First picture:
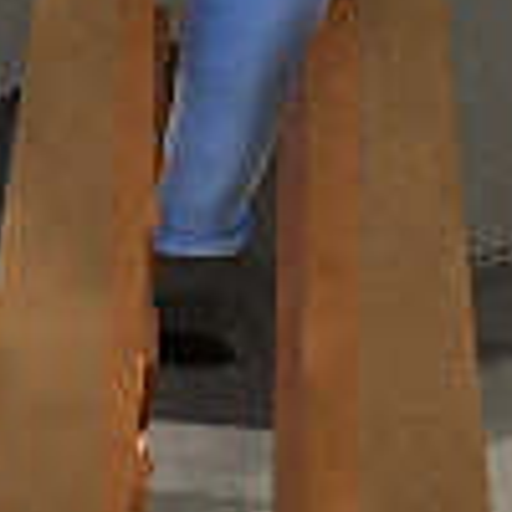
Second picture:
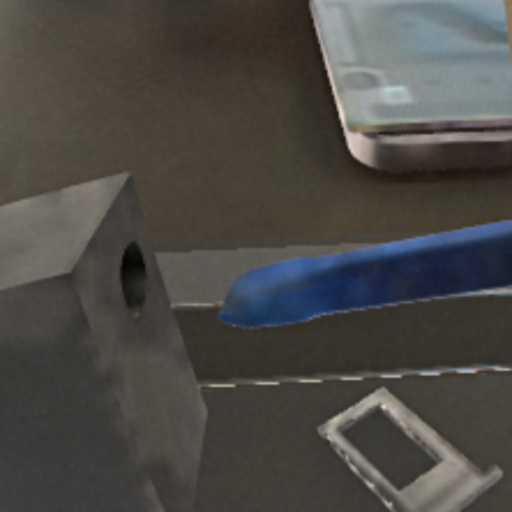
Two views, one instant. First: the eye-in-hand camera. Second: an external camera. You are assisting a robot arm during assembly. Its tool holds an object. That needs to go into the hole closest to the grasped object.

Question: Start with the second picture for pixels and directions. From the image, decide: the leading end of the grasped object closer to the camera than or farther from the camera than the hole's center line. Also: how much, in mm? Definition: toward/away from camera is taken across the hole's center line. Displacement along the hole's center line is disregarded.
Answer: Farther, 2.6 mm
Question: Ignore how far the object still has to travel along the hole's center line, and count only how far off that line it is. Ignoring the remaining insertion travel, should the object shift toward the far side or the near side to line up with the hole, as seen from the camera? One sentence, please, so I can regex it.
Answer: It should shift toward the near side.
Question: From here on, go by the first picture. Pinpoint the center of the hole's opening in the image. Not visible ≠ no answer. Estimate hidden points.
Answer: (185, 330)
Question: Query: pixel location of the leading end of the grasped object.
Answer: (183, 244)
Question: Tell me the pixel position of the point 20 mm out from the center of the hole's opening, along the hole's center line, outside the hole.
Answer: (201, 258)
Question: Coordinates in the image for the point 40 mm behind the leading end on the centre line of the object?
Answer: (233, 33)
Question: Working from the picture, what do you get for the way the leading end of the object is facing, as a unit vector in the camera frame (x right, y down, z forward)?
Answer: [-0.04, 0.30, 0.95]
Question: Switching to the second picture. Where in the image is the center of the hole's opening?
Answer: (134, 277)
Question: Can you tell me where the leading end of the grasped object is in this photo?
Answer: (222, 302)
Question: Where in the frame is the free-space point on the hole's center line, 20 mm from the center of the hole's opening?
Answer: (348, 228)
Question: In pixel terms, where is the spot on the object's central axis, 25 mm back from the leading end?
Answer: (487, 251)
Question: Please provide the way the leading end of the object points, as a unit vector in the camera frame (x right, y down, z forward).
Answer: [-0.98, 0.19, -0.08]
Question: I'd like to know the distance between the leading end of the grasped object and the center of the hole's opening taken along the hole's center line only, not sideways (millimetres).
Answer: 7.0 mm
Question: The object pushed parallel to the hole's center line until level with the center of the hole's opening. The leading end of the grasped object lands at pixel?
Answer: (151, 319)
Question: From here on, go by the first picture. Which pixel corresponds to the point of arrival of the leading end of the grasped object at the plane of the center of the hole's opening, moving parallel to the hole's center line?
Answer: (179, 269)
